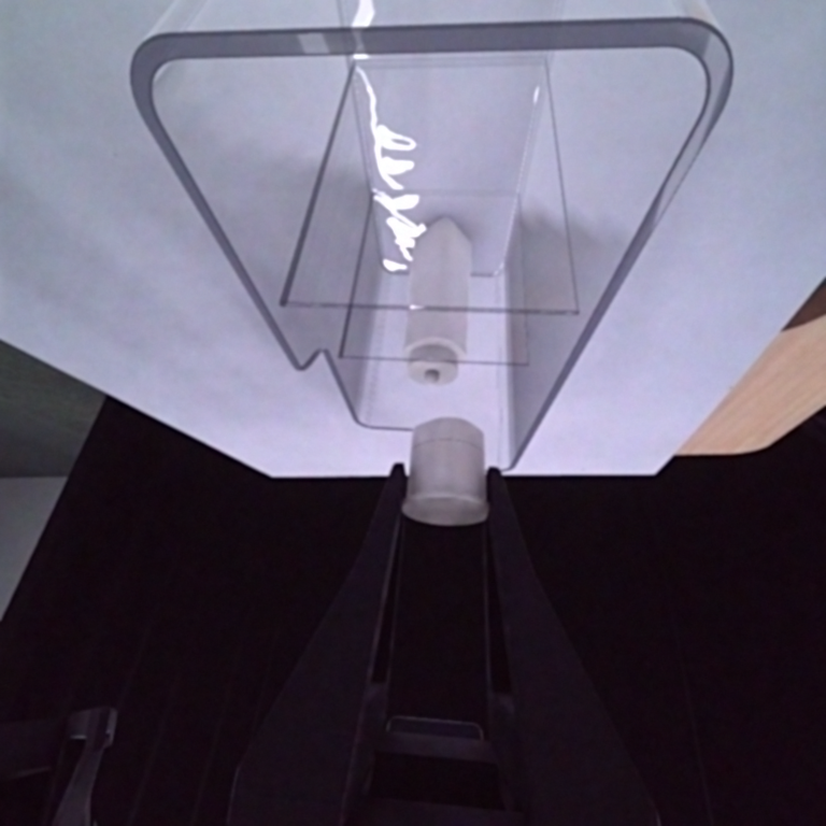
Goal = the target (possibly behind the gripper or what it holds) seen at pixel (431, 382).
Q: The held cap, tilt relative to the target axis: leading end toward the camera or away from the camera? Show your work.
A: Leading end at (447, 435)
20 mm back along its center line: (446, 492)
If it were straight, that would be at (445, 494)
The difference has a component of 1.8 px toward the camera
At about 0.8 px/mm, that's 1.8 / 0.8 = 2.2 mm
Its rear end leans asin(2.2 / 20) = 6° that way, so its leading end points away from the camera
Answer: away

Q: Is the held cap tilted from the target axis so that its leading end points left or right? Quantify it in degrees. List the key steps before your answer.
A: Leading end at (447, 435)
20 mm back along its center line: (446, 492)
If it were straight, that would be at (445, 494)
The difference has a component of 0.8 px right
At about 3.23 px/mm, that's 0.8 / 3.23 = 0.2 mm
Its rear end leans asin(0.2 / 20) = 1° that way, so its leading end points left
Answer: left, 1 degree

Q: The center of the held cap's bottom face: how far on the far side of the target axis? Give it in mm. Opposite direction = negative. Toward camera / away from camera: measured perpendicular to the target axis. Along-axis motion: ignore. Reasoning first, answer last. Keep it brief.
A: Leading end at (447, 435), target at (431, 382)
Gap along the axis ≈ 21.6 mm
Pushed straight on, it lands at (450, 380)
Its miss has a component of 2.8 px toward the camera
Scale that way ≈ 1.4 px/mm
Offset = 2.8 / 1.4 = 2.0 mm
Answer: -2.0

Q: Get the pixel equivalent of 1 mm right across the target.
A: 2.7

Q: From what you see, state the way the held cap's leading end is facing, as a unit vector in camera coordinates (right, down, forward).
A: [0.07, -0.85, 0.53]

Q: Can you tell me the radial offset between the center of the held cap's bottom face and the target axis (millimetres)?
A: 7.1 mm
